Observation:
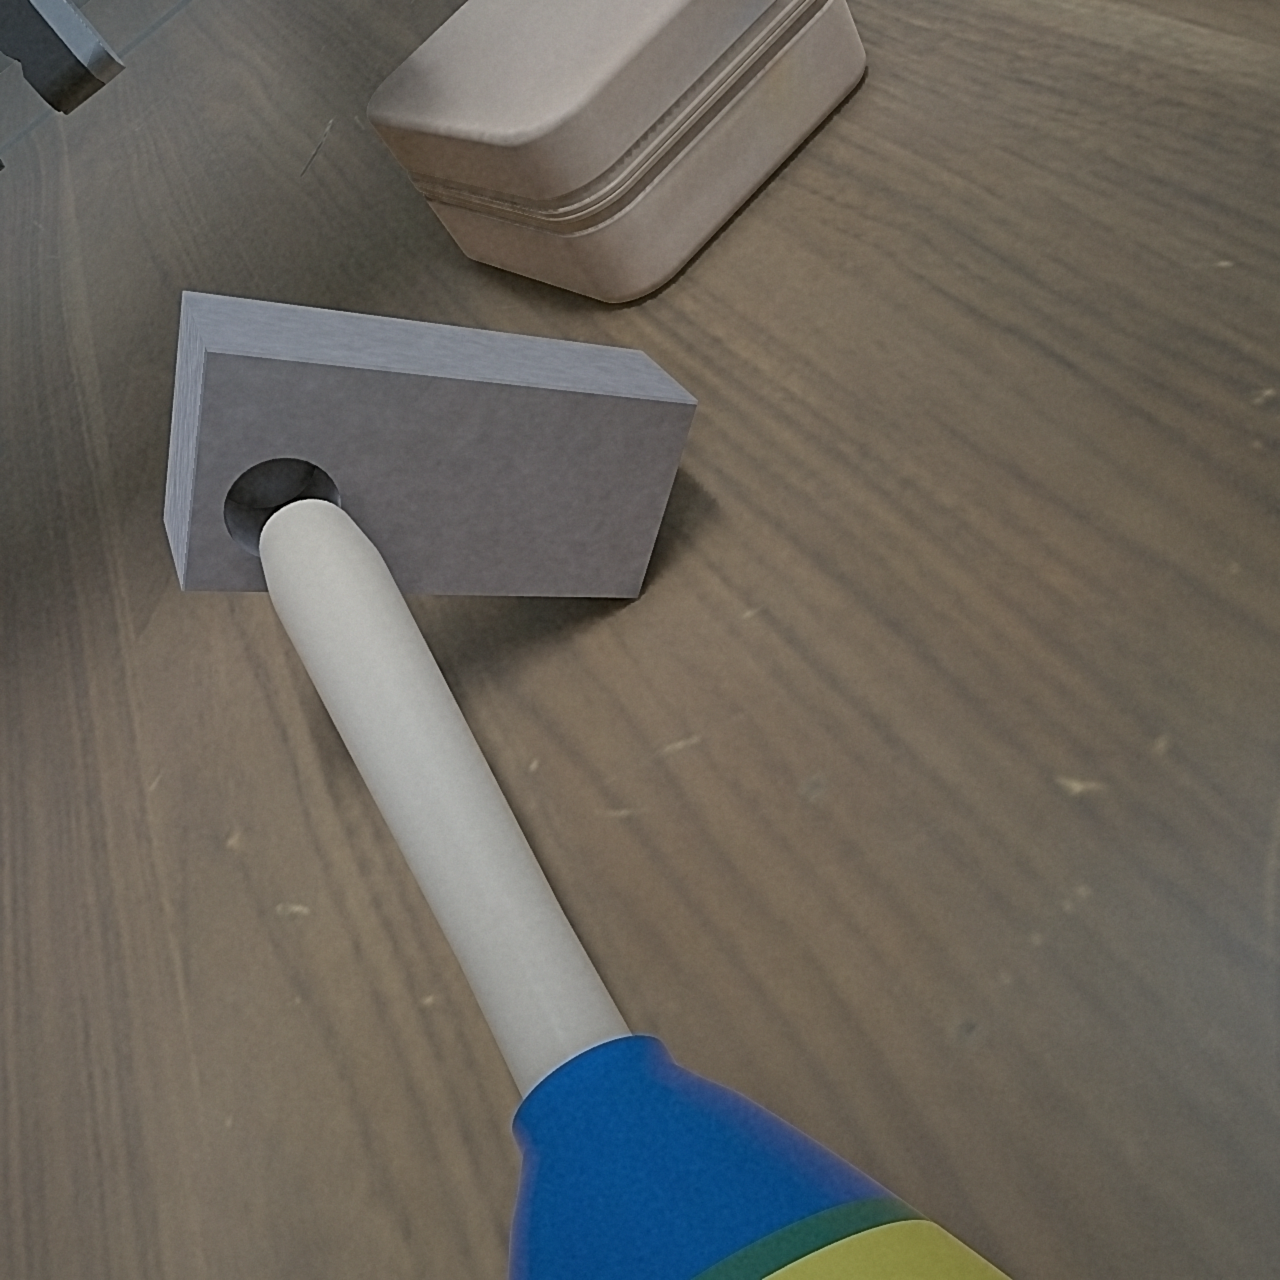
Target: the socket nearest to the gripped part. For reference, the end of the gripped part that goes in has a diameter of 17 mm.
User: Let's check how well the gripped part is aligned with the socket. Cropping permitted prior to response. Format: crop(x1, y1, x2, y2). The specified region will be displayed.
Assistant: crop(10, 310, 480, 780)
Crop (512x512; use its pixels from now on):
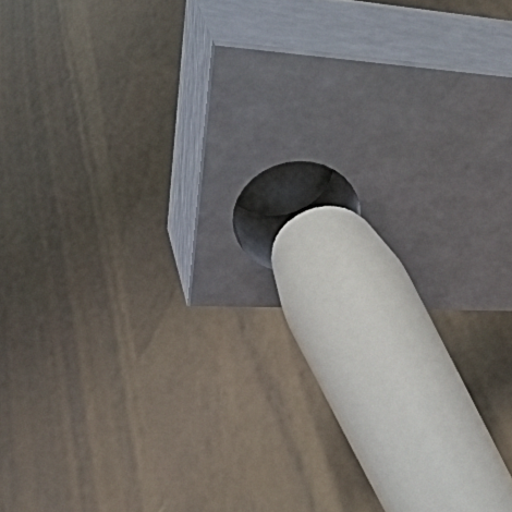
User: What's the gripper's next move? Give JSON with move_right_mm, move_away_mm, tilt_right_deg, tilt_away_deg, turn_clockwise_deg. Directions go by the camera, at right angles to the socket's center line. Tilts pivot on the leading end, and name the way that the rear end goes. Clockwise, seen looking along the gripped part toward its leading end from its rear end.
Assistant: {"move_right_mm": -1.4, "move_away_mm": 0.0, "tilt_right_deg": -2, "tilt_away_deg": -5, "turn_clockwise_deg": 0}
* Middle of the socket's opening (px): (297, 217)
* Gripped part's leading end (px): (318, 241)
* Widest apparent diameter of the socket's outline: 128 px
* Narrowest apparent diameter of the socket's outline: 110 px
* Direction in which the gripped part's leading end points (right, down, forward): [-0.46, -0.60, 0.66]
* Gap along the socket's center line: 8 mm
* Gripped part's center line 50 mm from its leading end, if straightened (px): (409, 451)
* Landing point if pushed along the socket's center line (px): (307, 214)
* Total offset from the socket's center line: 1 mm
